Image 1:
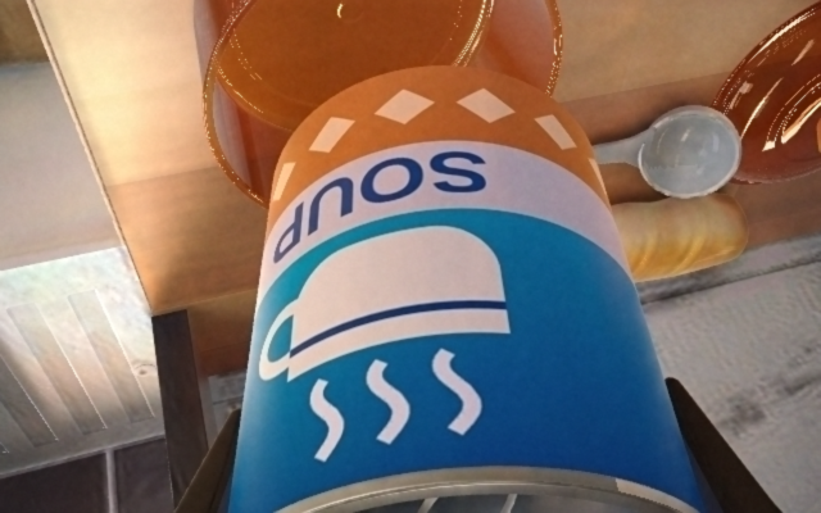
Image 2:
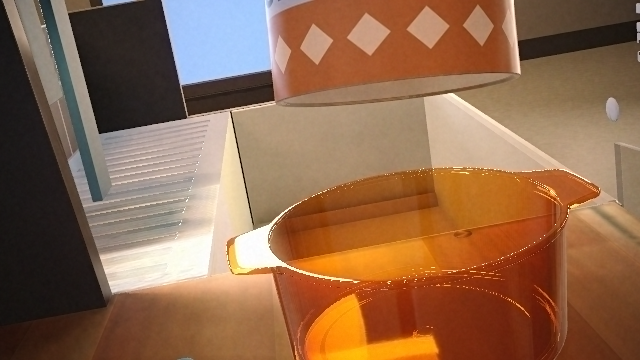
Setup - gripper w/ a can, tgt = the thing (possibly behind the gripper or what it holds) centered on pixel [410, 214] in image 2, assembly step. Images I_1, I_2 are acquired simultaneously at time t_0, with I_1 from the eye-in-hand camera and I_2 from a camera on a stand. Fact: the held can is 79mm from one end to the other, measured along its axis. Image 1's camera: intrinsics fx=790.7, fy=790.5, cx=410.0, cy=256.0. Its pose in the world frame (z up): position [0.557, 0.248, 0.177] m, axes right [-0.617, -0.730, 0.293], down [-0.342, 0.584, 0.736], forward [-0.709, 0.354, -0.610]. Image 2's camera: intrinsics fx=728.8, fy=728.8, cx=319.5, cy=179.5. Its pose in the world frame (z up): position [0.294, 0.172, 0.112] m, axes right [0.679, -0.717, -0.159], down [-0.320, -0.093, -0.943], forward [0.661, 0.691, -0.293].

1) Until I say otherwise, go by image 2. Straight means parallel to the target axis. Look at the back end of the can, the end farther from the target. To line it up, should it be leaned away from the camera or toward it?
Toward it
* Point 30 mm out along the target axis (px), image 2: [396, 111]
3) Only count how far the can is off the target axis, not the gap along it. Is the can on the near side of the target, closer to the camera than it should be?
No
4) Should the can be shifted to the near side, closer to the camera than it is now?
Yes
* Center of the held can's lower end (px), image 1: [435, 205]
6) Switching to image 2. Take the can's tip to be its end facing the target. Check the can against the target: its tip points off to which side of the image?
Left
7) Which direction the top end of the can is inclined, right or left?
It is inclined to the right.
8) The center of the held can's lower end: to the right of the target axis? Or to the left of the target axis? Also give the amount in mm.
0.5 mm right
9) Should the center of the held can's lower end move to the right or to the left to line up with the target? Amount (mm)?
0.5 mm left
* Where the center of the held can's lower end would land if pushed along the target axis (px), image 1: [387, 98]
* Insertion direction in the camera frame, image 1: [-0.29, -0.74, 0.61]
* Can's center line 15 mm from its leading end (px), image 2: [390, 36]
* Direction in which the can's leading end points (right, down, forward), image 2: [0.11, 0.99, 0.03]
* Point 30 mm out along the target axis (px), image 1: [432, 189]
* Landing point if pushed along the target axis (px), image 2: [411, 213]
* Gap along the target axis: 34.9 mm
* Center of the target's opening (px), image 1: [391, 100]
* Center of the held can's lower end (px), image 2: [395, 92]
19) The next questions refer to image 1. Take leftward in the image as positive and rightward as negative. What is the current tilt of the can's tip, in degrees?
-13°
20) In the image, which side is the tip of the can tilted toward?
Right
